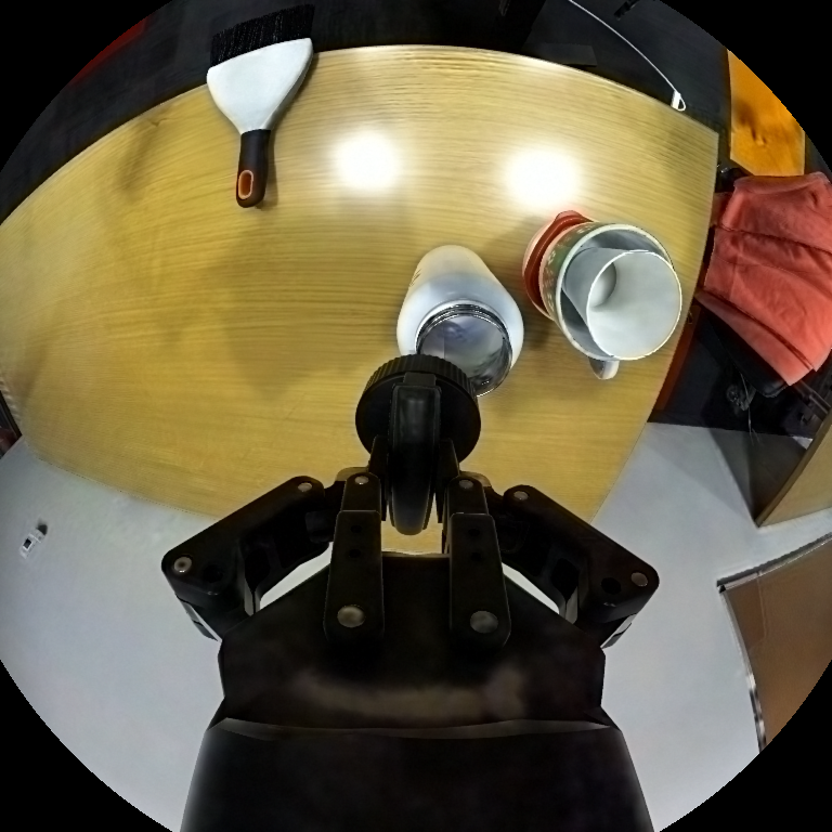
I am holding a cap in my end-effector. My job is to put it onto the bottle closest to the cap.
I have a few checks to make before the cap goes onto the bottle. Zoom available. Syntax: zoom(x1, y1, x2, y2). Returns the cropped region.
zoom(280, 240, 600, 560)
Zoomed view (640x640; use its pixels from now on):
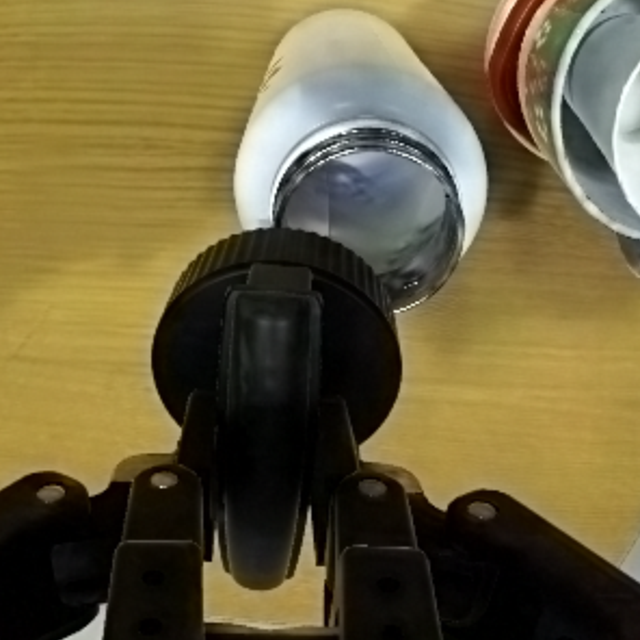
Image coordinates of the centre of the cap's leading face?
(280, 332)
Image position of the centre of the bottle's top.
(370, 238)
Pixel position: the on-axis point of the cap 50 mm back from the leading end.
(267, 446)
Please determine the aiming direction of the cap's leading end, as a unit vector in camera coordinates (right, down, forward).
[0.07, -0.56, 0.83]
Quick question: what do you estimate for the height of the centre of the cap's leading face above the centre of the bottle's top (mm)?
20.1 mm
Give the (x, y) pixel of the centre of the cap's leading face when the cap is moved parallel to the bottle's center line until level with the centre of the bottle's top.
(284, 297)
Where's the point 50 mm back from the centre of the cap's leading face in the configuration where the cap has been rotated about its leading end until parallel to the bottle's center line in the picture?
(268, 450)
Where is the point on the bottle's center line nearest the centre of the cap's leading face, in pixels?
(374, 269)
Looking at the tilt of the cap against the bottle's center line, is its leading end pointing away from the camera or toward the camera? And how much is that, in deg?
Away, 1 degree
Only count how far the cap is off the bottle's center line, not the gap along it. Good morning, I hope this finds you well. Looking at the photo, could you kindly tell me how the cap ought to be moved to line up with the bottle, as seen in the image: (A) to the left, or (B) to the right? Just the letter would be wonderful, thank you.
B
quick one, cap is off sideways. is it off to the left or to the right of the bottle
to the left
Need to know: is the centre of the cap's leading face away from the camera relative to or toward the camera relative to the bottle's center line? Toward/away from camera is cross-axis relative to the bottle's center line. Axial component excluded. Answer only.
Away
